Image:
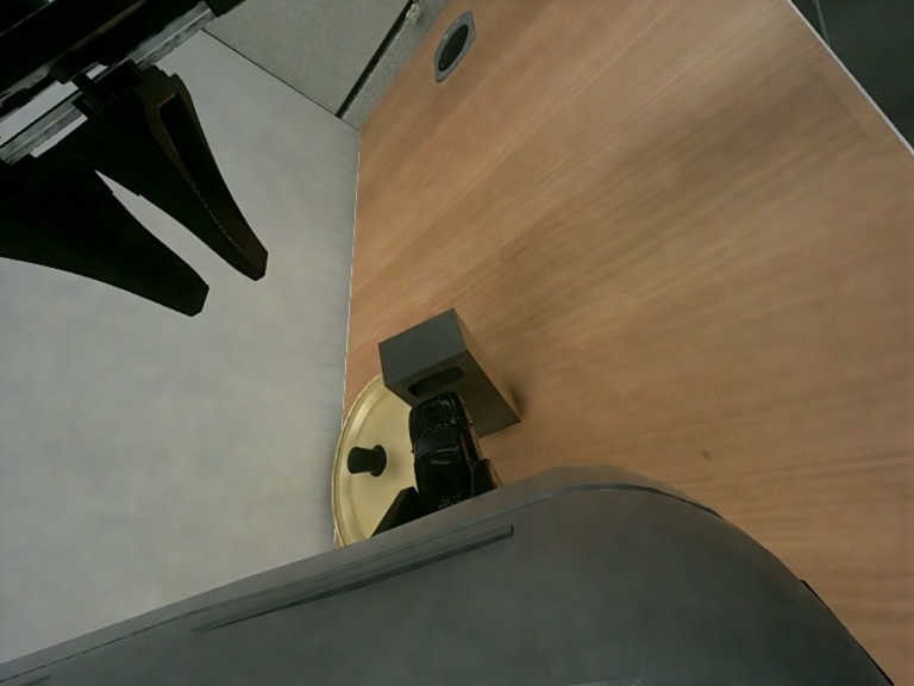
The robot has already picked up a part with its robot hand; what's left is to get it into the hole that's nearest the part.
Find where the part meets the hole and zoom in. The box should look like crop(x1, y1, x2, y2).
crop(320, 330, 530, 540)
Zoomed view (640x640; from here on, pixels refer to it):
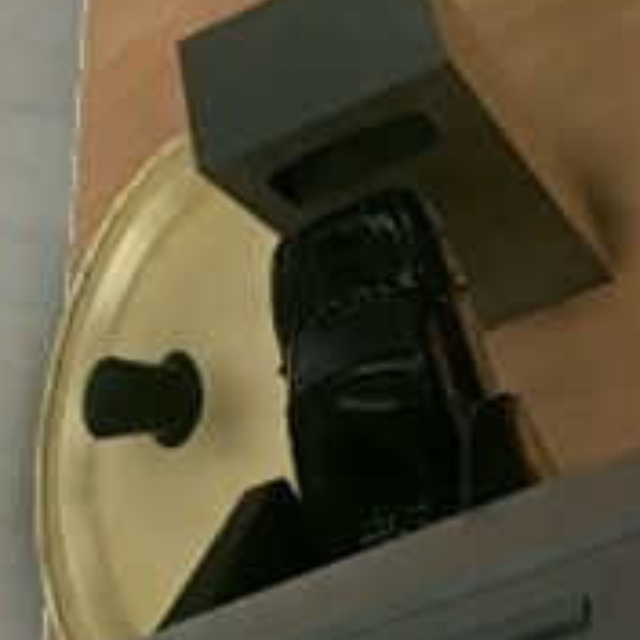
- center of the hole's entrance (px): [353, 158]
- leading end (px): [344, 210]
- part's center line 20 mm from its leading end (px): [374, 327]
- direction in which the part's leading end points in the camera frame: [-0.25, -0.78, 0.58]
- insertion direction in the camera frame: [-0.24, -0.77, 0.60]
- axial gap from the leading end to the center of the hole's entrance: 9 mm
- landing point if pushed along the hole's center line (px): [333, 163]
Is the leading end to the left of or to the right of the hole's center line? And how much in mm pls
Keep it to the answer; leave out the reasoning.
3 mm left
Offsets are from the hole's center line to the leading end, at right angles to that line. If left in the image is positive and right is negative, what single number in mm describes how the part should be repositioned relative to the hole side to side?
-3 mm
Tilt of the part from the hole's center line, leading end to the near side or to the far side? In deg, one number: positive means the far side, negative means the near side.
-1
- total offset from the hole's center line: 3 mm
